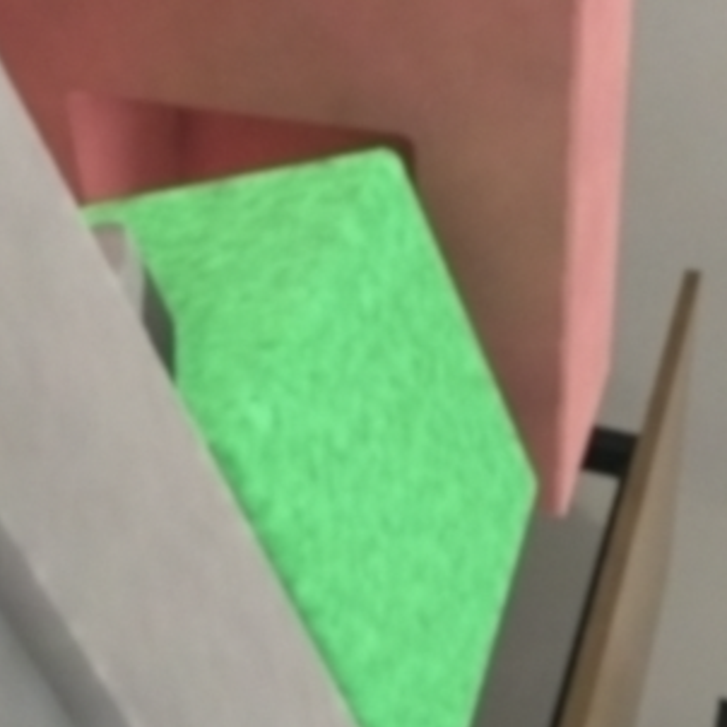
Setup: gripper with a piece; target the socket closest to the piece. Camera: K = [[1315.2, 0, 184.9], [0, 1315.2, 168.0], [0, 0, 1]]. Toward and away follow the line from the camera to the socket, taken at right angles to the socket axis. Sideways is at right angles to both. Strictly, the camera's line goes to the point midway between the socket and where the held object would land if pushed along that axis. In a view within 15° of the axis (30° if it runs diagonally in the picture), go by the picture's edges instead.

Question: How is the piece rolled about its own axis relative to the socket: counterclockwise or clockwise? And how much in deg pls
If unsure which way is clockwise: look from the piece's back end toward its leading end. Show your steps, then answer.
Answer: Across its leading end, its midline runs from (207, 179) to (360, 490)
Matched to the socket, that would run from (271, 177) to (302, 484)
So it's rolled about 19° counterclockwise
=> Counterclockwise, 19°
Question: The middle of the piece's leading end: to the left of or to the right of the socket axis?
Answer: Right
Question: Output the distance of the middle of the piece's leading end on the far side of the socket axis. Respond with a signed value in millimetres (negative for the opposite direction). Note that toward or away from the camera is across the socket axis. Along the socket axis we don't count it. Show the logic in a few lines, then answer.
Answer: Leading end at (288, 343), socket at (247, 265)
Gap along the axis ≈ 20.3 mm
Pushed straight in, it lands at (337, 261)
Its miss has a component of 52.2 px to the near side
Scale that way ≈ 4.6 px/mm
Offset = 52.2 / 4.6 = 11.3 mm
=> -11.3
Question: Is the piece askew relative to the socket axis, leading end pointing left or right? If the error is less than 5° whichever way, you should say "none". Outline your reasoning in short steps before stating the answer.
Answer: Leading end at (288, 343)
20 mm back along its center line: (236, 437)
If it were straight, that would be at (231, 436)
The difference has a component of 4.3 px right
At about 7.63 px/mm, that's 4.3 / 7.63 = 0.6 mm
Its back end leans asin(0.6 / 20) = 2° that way, so its leading end points left
=> none
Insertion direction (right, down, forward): [0.43, -0.52, 0.74]
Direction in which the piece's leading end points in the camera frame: [0.40, -0.52, 0.75]
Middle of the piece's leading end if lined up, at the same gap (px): (193, 343)
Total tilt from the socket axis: 2°
